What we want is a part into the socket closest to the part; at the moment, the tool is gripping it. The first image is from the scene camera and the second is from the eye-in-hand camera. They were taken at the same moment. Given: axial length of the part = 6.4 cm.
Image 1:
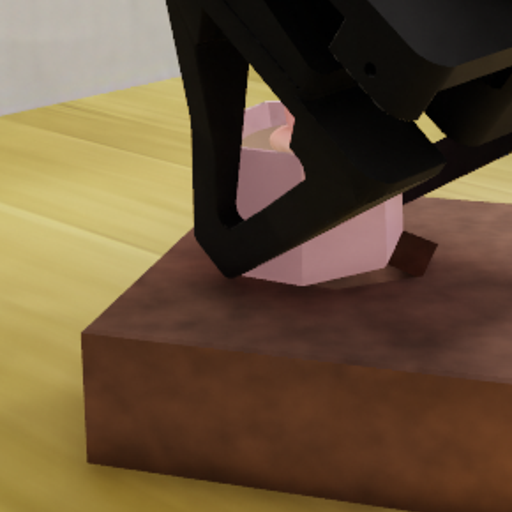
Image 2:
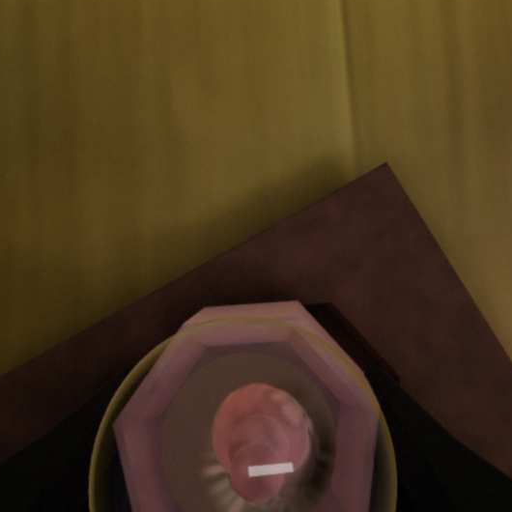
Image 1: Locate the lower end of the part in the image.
(305, 245)
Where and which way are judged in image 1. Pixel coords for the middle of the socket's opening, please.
(333, 250)
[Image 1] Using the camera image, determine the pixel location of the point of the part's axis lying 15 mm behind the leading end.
(302, 188)
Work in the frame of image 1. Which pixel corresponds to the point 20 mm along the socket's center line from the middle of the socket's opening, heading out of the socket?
(334, 172)
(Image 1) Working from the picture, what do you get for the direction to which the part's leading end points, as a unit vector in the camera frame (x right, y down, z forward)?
[0.06, 0.92, 0.39]
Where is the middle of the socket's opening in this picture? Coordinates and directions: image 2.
(290, 414)
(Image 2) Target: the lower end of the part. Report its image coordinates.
(258, 405)
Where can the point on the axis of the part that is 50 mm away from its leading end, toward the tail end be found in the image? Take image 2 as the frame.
(248, 465)
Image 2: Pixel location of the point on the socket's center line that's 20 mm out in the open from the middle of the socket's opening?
(302, 431)
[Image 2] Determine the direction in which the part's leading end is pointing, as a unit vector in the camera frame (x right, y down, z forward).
[0.02, 0.20, 0.98]
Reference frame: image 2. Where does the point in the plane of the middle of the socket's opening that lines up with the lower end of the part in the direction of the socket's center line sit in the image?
(257, 403)
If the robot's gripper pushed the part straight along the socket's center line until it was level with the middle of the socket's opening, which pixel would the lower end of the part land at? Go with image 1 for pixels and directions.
(304, 255)
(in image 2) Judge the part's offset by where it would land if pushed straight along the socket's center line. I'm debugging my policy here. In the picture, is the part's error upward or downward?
Upward
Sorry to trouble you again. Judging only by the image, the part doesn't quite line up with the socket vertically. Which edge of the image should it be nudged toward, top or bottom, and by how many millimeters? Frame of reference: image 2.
Bottom, 2.4 mm
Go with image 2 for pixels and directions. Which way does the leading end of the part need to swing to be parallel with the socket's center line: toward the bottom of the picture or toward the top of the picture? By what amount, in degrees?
0°
